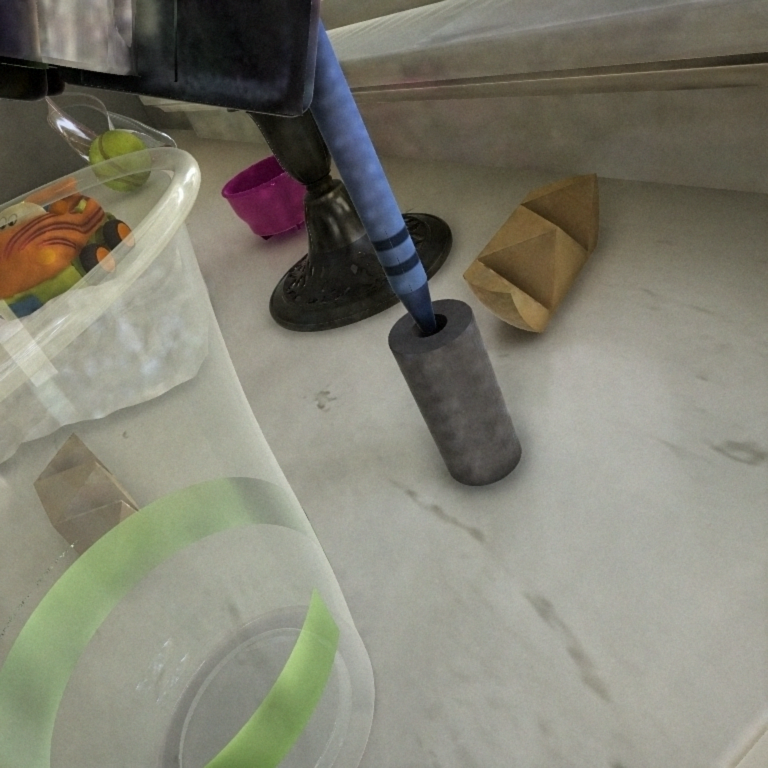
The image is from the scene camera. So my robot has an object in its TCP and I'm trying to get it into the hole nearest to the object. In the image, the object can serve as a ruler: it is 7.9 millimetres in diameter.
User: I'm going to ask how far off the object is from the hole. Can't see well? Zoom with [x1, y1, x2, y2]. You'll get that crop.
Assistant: [320, 220, 510, 410]
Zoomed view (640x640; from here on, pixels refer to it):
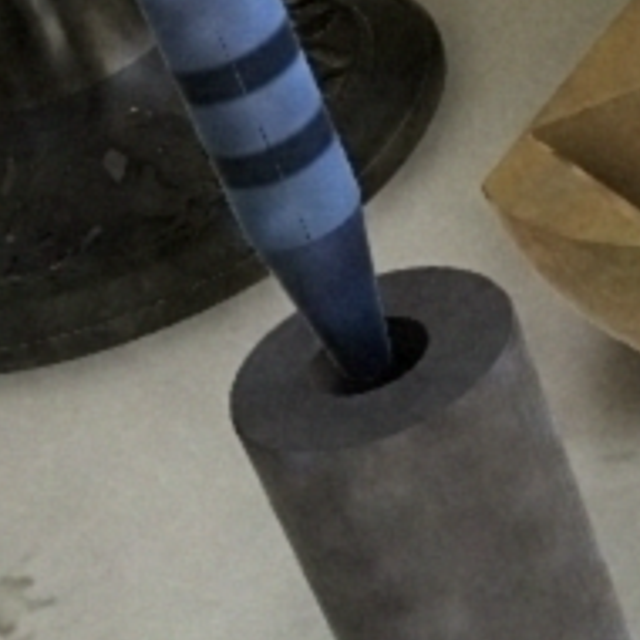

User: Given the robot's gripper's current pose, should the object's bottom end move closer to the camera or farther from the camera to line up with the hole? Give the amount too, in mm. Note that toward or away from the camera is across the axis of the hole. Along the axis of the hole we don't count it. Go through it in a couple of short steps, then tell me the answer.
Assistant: Bottom at (369, 368), hole at (368, 355)
Gap along the axis ≈ 2.3 mm
Pushed straight in, it lands at (380, 394)
Its miss has a component of 40.5 px closer to the camera
Scale that way ≈ 7.66 px/mm
Offset = 40.5 / 7.66 = 5.3 mm
=> 5.3 mm farther

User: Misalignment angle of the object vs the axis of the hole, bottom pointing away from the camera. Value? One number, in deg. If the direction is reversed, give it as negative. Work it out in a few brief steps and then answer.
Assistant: If it were straight, the object would be seen about 58° from end-on
It's seen about 59° from end-on
Its upper end leans 59 - 58 = 1° farther from the camera, so its bottom points closer to the camera
=> -1

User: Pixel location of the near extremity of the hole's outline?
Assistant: (381, 387)

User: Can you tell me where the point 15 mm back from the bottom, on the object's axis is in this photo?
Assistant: (288, 182)

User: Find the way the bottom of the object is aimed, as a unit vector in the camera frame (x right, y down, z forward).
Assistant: [0.38, 0.74, 0.55]

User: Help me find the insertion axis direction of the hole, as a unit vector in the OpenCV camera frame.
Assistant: [0.37, 0.73, 0.57]

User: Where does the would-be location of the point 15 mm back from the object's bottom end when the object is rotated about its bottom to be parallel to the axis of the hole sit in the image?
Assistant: (291, 182)
